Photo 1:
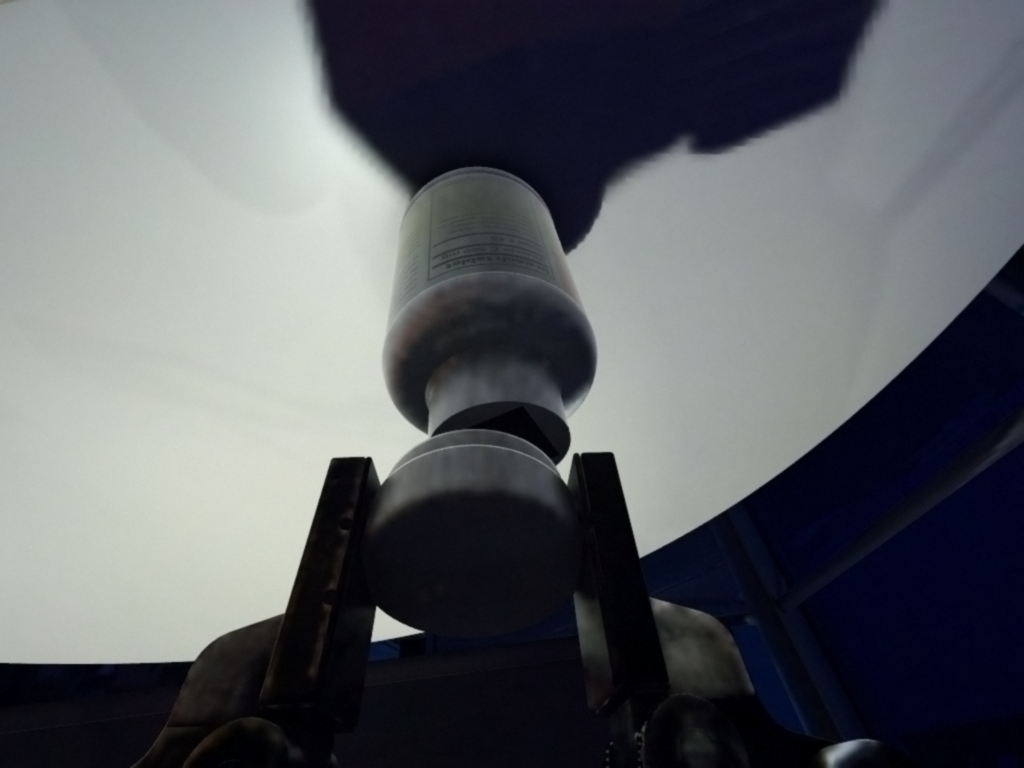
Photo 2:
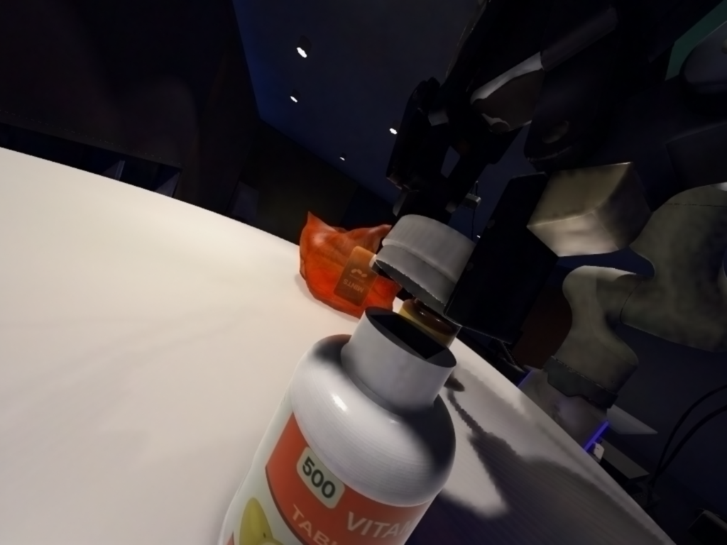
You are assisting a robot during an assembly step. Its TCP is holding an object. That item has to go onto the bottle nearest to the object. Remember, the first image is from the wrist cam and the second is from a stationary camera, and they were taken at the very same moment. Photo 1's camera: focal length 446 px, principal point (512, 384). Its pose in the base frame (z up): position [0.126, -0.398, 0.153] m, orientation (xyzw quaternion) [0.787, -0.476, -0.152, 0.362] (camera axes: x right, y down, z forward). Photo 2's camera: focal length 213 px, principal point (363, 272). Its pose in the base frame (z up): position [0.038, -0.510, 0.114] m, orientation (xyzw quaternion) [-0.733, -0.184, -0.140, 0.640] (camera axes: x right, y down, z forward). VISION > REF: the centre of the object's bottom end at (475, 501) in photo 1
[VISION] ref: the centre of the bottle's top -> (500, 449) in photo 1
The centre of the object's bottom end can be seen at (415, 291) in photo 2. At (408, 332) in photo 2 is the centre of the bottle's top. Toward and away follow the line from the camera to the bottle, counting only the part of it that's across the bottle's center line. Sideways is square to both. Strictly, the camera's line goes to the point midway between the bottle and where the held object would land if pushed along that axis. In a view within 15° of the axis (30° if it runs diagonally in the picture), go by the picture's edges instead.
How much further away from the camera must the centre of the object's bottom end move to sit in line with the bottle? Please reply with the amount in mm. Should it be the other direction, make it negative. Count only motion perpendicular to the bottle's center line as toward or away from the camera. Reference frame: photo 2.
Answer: -4.3
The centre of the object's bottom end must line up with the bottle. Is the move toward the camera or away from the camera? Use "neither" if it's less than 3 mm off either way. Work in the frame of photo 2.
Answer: Toward
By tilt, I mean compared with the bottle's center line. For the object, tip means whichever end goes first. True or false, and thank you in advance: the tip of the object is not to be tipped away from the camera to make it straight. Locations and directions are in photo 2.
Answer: False
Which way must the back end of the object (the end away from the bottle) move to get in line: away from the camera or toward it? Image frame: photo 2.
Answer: Toward it
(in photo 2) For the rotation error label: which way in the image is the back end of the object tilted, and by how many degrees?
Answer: Right, 9°
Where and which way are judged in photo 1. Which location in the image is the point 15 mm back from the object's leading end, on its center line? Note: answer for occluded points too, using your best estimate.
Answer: (474, 564)
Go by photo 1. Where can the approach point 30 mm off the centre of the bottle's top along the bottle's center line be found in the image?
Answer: (515, 587)
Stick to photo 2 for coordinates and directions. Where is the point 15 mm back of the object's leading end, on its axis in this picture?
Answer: (442, 257)
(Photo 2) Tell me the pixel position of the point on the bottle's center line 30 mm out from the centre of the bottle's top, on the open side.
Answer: (455, 248)
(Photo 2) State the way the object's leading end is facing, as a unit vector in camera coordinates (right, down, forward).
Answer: [-0.62, 0.78, -0.03]
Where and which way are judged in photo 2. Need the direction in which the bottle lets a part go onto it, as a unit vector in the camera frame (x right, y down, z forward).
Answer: [-0.44, 0.89, 0.14]
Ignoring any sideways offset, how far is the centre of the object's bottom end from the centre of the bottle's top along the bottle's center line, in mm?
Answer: 12.3 mm
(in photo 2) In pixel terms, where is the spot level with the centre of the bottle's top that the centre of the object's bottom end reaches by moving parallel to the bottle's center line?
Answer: (398, 322)
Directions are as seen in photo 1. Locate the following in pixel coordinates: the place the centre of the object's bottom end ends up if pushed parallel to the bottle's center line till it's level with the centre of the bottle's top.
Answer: (472, 451)
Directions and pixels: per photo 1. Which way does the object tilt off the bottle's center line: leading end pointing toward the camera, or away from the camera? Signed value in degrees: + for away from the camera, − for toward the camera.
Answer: 15
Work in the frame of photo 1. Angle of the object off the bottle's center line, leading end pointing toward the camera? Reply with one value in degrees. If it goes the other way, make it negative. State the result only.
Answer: -15
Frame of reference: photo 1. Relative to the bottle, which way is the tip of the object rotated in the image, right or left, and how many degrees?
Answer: Right, 3 degrees
